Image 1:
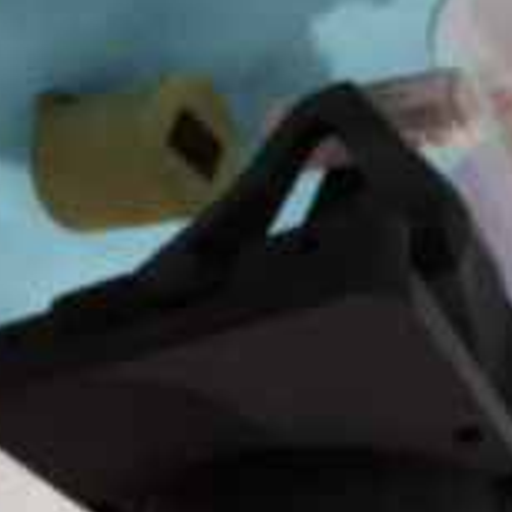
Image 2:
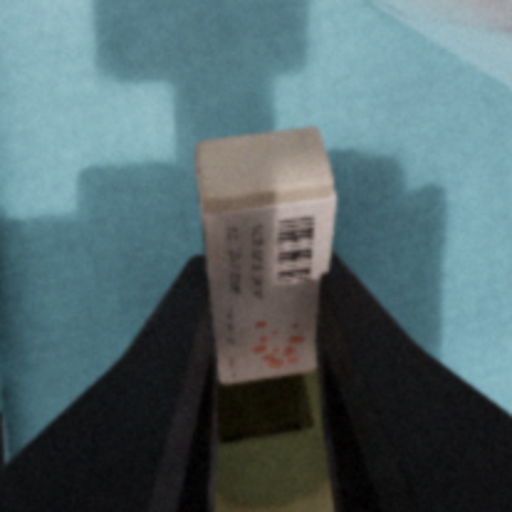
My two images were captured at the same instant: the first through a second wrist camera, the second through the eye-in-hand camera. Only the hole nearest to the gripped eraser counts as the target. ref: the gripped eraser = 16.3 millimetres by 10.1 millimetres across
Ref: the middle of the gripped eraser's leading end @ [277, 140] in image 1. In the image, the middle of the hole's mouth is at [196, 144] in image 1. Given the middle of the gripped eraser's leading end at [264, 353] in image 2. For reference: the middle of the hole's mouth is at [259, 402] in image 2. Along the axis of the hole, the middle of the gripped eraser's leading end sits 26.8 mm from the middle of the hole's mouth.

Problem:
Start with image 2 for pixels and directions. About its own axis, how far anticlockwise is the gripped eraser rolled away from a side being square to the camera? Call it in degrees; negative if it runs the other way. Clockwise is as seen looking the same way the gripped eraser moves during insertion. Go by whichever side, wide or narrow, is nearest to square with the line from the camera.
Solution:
9.1
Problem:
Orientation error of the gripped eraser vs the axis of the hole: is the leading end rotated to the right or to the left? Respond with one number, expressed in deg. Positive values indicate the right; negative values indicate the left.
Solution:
-1.3
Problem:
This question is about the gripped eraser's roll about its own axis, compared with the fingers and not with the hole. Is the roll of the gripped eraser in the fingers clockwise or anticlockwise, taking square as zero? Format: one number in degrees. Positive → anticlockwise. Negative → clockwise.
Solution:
7.0
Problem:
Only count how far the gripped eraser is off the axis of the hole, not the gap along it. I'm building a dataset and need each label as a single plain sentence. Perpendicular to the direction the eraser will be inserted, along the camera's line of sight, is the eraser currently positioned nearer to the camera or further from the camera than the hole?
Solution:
It is positioned nearer to the camera.
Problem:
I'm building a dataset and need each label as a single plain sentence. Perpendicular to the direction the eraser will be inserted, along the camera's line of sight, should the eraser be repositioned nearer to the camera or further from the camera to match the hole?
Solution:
It should be repositioned further from the camera.
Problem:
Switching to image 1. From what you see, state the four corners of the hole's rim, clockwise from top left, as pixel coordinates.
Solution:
[182, 102], [225, 146], [211, 186], [166, 142]
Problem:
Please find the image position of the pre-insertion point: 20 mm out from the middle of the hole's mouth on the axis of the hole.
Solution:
[256, 132]
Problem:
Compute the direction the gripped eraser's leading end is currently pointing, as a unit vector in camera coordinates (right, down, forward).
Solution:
[-0.81, 0.17, 0.57]
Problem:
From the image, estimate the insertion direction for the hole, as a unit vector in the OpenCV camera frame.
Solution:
[-0.79, 0.19, 0.58]
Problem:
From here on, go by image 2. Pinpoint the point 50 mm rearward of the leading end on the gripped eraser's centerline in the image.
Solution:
[263, 164]
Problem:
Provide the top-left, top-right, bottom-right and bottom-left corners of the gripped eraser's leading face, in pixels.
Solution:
[215, 335], [304, 322], [315, 372], [222, 387]
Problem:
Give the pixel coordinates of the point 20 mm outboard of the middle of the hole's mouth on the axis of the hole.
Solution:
[256, 356]
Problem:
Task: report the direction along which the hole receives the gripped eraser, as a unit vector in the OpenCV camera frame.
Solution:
[0.04, 0.66, 0.75]
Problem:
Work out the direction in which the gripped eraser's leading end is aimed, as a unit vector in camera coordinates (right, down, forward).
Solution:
[0.01, 0.66, 0.75]
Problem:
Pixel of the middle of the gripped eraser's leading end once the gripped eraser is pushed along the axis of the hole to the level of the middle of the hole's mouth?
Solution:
[268, 416]
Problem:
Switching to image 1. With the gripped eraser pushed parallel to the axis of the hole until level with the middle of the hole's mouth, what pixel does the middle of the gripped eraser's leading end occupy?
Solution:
[196, 156]
